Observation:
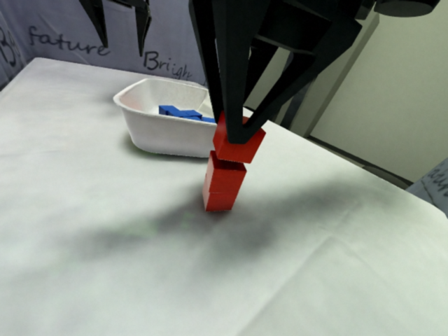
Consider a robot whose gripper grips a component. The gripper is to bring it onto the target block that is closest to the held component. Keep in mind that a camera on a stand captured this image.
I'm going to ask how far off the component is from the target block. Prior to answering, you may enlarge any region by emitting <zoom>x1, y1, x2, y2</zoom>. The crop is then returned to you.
<zoom>180, 110, 280, 210</zoom>
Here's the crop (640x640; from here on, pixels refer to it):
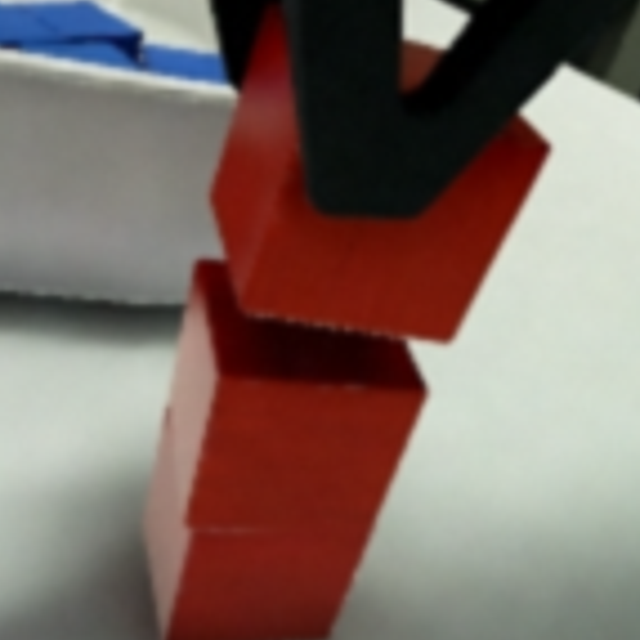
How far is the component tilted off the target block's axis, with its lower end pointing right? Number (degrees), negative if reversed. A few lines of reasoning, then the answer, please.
Lower end at [323, 270]
30 mm back along its center line: [400, 75]
If it were straight, that would be at [382, 71]
The difference has a component of 18.7 px right
At about 7.8 px/mm, that's 18.7 / 7.8 = 2.4 mm
Its rear end leans asin(2.4 / 30) = 5° that way, so its lower end points left
Answer: -5
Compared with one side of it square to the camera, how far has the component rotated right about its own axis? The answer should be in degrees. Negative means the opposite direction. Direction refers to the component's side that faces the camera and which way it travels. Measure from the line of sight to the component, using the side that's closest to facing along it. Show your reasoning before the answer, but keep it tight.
Across its lower end, its midline runs from [220, 251] to [418, 286]
Square to the camera, that would run from [223, 230] to [423, 309]
So it's rolled about 24° right
Answer: 24
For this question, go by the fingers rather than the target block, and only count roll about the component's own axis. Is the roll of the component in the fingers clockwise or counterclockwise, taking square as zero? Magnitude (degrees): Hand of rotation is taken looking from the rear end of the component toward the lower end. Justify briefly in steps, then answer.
Across its lower end, its midline runs from [220, 251] to [418, 286]
Square in the fingers, that would run from [224, 260] to [413, 278]
So it's rolled about 8° clockwise
Answer: clockwise, 8°
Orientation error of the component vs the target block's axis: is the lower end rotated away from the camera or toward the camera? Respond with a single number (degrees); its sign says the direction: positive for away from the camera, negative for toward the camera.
-2
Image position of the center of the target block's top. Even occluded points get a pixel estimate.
[307, 318]
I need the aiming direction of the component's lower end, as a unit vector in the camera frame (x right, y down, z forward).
[-0.31, 0.77, 0.56]
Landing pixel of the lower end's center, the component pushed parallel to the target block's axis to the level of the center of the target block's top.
[308, 319]
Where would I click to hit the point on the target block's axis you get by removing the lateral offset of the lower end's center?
[322, 269]
